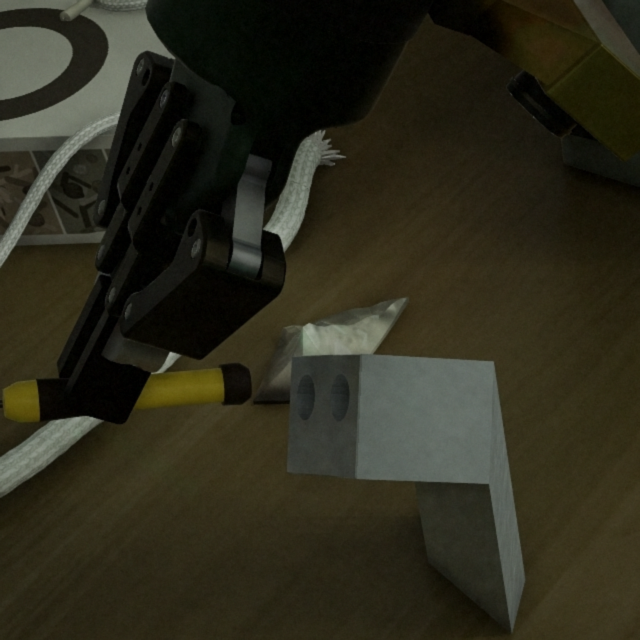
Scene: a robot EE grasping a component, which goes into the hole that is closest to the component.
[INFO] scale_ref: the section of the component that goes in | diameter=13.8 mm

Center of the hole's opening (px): (305, 397)
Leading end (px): (249, 382)
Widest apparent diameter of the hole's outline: 46 px
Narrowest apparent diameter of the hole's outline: 18 px
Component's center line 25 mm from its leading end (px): (172, 389)
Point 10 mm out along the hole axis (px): (277, 396)
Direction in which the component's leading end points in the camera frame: [0.98, -0.08, 0.19]
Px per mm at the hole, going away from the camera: 1.2
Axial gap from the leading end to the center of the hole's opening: 22.8 mm
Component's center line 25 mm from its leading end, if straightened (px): (176, 379)
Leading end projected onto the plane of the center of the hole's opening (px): (313, 386)
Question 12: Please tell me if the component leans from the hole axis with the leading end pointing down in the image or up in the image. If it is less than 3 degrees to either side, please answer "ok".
Up
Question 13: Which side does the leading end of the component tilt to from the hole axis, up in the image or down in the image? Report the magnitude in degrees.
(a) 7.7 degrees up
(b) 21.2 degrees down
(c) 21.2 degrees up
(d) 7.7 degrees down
a
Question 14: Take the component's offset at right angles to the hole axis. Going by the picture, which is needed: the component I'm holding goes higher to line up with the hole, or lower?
lower
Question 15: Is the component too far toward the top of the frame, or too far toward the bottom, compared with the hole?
Too far toward the top
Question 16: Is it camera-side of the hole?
Yes.
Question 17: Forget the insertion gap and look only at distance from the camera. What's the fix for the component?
Move it away from the camera.
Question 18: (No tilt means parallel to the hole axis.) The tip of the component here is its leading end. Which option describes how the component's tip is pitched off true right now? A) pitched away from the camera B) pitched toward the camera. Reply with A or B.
B
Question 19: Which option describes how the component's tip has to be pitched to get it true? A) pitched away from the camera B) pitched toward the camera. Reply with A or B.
A
